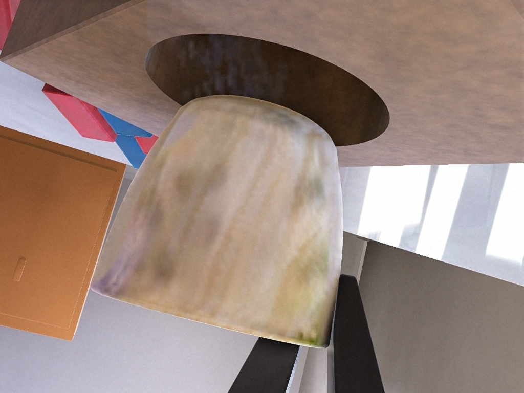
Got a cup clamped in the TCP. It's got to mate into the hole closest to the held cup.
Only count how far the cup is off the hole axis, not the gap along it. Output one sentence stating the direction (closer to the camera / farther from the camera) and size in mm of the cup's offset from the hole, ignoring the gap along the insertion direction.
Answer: The cup is 10.5 mm farther from the camera.
